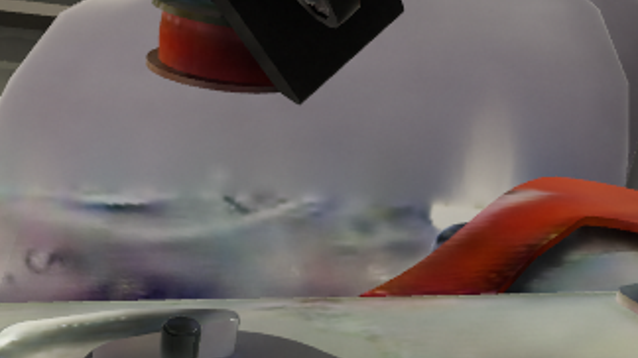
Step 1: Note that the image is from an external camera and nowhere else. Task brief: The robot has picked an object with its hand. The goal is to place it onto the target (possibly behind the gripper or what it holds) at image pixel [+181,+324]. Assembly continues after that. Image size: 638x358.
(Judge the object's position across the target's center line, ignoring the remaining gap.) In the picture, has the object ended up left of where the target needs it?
No
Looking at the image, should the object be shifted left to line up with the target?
Yes
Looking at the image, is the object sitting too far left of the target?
No
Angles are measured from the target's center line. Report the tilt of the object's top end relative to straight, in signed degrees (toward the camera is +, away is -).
+4.4°
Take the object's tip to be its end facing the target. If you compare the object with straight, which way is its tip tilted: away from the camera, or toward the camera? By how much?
Away from the camera, 4.4 degrees
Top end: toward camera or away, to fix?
away
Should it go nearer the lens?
Yes
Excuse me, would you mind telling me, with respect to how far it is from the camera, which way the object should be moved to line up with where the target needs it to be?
Nearer the camera
